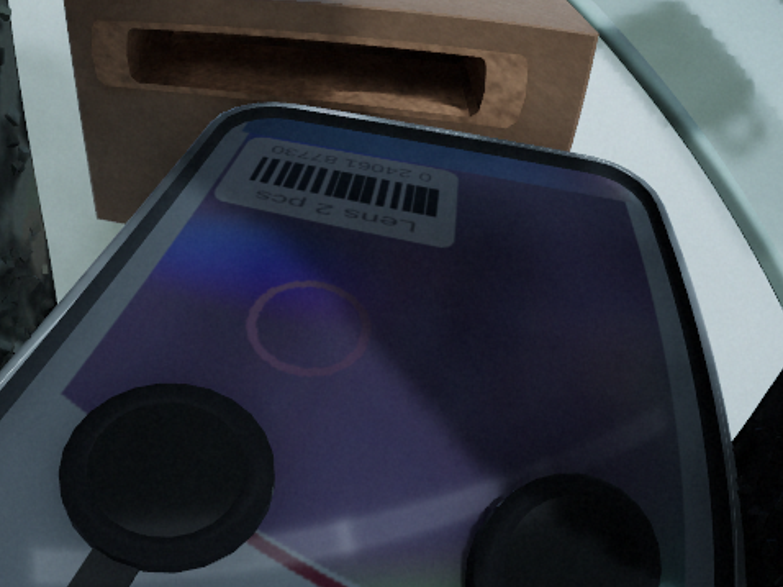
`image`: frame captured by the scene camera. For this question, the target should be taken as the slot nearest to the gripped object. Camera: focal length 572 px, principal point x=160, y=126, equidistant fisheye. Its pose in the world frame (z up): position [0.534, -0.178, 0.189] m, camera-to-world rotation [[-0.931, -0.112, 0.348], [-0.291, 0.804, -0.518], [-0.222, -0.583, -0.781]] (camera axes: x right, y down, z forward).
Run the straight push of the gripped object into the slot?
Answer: Not yet. Swing the gripped object's rear end 6° right, pivoting on its leading end. Shift the gripped object 20.6 mm left and 2.1 mm towards the camera. Then guide it straight in.
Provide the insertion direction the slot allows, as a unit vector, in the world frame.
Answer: [0.00, -0.90, -0.44]
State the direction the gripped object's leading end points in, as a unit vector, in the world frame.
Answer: [-0.10, -0.90, -0.42]
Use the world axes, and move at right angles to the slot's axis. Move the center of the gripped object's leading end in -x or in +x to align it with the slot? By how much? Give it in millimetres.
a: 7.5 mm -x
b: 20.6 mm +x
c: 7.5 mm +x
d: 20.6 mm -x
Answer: b
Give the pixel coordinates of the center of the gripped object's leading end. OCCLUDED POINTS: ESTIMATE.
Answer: x=440, y=154
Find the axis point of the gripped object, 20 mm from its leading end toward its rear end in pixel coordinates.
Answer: x=427, y=262
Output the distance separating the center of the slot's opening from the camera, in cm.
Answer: 8.6 cm
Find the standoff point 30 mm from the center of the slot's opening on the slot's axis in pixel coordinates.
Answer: x=255, y=178
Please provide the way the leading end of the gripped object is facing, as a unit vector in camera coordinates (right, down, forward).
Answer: [0.45, -0.46, 0.76]
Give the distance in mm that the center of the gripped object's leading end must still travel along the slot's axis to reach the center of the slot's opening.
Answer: 16.4 mm
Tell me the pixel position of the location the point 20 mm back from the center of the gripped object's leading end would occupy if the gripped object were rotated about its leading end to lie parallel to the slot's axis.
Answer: x=448, y=263
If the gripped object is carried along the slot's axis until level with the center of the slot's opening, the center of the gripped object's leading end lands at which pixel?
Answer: x=433, y=98
